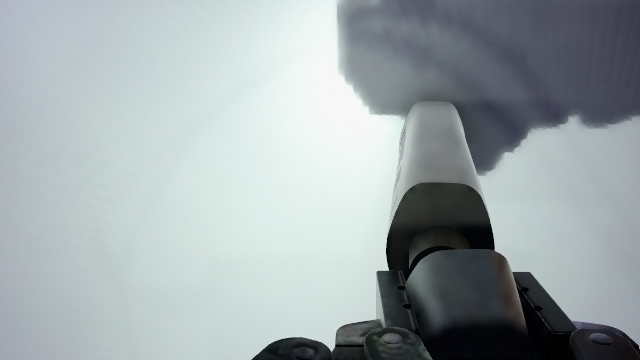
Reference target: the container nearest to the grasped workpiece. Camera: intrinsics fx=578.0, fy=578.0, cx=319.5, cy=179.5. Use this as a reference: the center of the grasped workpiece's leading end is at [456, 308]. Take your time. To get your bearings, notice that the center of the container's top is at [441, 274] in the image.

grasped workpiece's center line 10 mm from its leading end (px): [462, 339]
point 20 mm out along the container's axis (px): [444, 317]
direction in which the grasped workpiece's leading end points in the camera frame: [0.01, -0.62, 0.78]
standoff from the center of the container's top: 8 mm
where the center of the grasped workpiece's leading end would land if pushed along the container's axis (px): [454, 292]
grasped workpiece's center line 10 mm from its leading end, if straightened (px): [458, 331]
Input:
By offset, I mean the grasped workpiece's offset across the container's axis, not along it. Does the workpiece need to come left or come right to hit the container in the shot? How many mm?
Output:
Left, 3 mm
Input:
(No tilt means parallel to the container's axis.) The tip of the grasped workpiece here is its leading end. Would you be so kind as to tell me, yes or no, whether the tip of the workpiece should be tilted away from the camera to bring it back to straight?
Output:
Yes
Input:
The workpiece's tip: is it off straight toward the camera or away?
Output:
Toward, by 17°.
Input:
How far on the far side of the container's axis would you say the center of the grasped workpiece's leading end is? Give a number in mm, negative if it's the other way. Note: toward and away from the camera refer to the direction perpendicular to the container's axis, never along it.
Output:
6
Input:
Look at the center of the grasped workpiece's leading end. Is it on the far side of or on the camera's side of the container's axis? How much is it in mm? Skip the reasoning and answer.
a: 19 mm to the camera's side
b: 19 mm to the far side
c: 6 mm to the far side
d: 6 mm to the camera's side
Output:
c
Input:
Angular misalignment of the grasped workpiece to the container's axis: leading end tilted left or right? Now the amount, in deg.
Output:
5° left
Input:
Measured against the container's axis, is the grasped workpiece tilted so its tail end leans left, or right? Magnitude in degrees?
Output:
5° right
